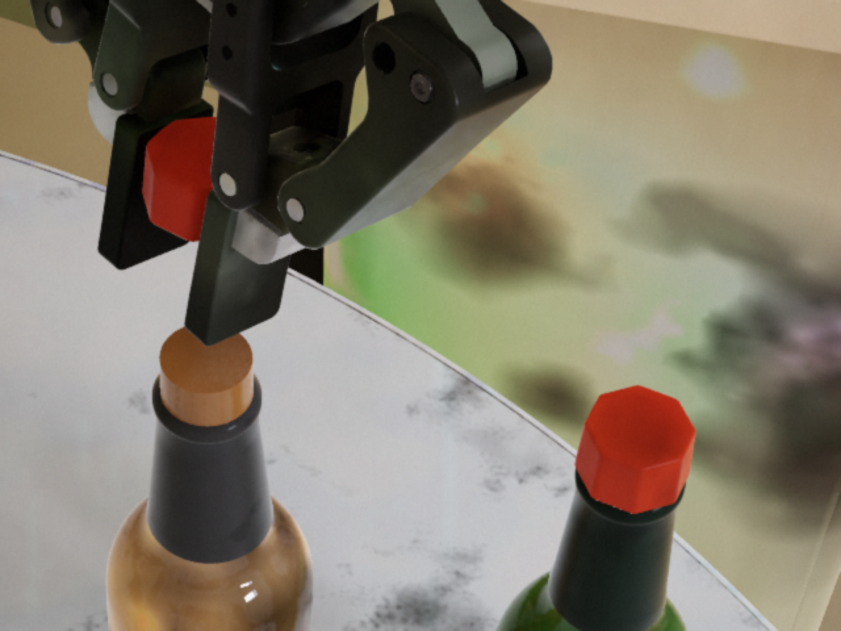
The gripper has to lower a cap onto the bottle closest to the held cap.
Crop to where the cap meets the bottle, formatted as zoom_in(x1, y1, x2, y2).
zoom_in(0, 70, 390, 460)
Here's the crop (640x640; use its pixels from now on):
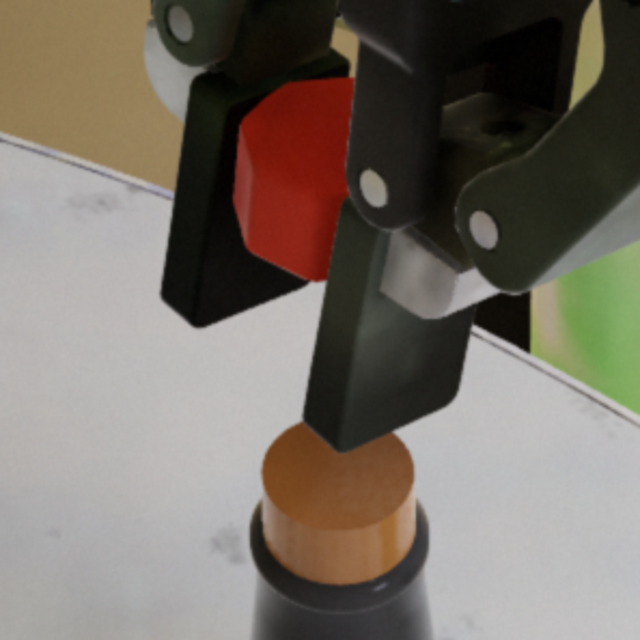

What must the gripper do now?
Swing the cap's top 3 degrees left and 3 degrees towards the camera, pivoting on its leading end. Move the cap 1 mm right and 11 mm towards the camera. Then slide it straight on.
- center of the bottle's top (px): [338, 471]
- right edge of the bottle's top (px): [416, 471]
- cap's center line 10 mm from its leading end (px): [334, 157]
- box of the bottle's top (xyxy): [261, 413, 414, 531]
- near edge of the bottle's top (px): [338, 531]
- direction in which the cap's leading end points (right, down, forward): [-0.11, 0.71, 0.70]
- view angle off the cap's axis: 48 degrees
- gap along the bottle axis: 36 mm
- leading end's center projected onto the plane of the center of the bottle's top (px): [331, 406]
